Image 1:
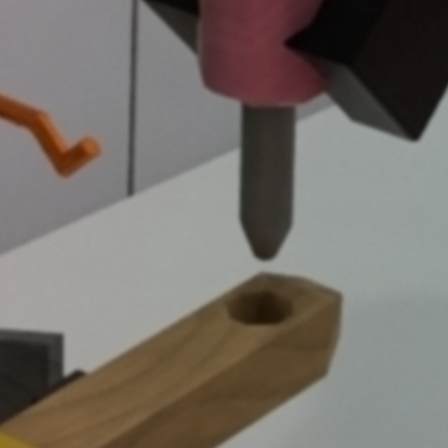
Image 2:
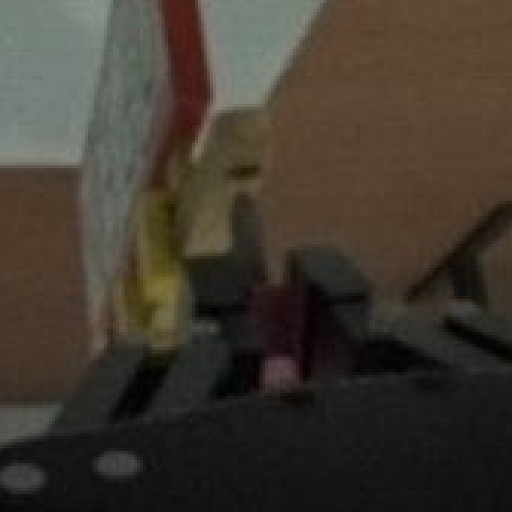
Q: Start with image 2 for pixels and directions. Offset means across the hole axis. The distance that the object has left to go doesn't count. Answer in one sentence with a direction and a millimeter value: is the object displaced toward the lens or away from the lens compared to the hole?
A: It is displaced 2 mm toward the lens.
